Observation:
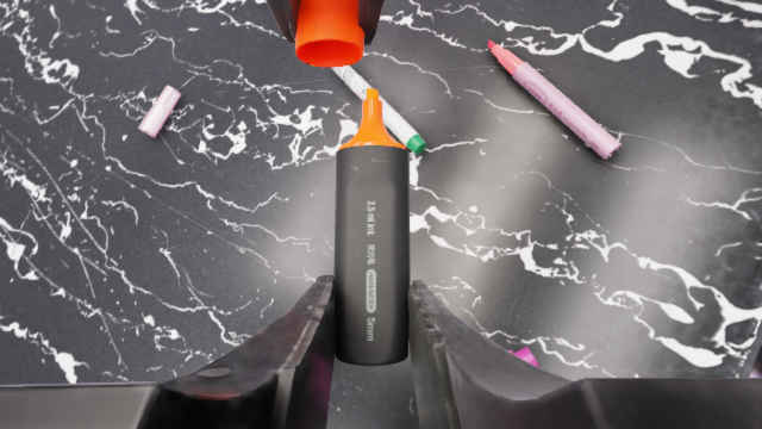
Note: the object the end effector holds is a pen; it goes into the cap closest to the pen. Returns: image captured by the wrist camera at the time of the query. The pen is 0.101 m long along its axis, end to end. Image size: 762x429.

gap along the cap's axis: 14.1 mm
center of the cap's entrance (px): (329, 53)
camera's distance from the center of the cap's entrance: 17.7 cm
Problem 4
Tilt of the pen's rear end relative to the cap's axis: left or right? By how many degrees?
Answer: 1° right
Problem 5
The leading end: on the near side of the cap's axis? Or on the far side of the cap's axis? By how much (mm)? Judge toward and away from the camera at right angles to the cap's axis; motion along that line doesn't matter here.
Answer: 0.5 mm to the far side
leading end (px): (372, 87)
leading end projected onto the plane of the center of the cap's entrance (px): (372, 57)
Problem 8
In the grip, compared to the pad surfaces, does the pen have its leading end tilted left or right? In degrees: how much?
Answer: 1° right
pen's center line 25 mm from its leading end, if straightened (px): (371, 146)
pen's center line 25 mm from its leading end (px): (372, 148)
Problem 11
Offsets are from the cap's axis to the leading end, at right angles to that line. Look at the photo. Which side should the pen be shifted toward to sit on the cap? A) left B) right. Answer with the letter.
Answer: A
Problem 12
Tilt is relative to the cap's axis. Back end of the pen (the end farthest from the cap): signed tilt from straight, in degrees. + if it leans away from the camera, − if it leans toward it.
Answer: 4°
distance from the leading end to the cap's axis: 17.1 mm
